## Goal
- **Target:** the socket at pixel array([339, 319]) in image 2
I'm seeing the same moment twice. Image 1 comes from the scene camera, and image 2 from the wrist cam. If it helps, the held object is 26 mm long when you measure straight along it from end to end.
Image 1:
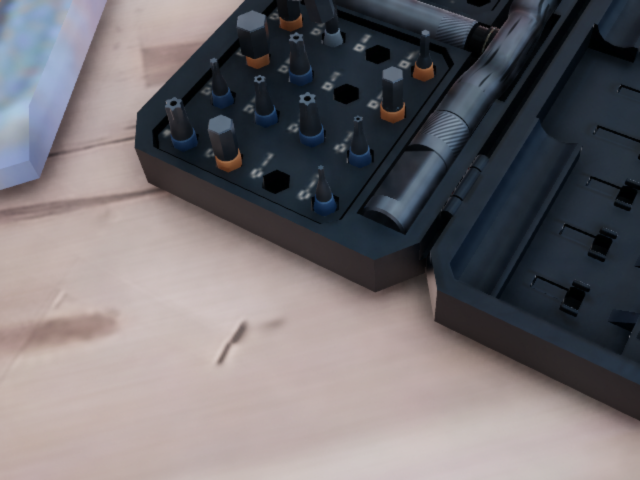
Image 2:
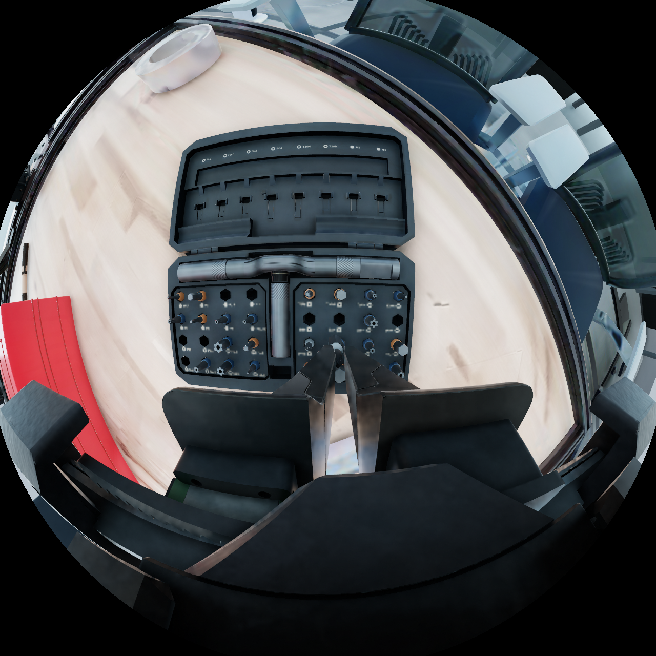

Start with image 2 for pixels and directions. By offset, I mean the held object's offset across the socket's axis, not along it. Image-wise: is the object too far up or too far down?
Too far down
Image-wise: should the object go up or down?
Up
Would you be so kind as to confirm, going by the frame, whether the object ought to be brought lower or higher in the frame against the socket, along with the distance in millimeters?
Higher, 7.9 mm
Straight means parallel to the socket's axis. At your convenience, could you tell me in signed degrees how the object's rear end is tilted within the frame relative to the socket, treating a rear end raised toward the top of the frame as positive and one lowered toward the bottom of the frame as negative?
-12°
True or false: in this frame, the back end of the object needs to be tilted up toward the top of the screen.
True
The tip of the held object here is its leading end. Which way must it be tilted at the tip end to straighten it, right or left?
right
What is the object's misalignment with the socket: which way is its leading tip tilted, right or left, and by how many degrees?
Left, 2 degrees
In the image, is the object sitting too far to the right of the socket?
No
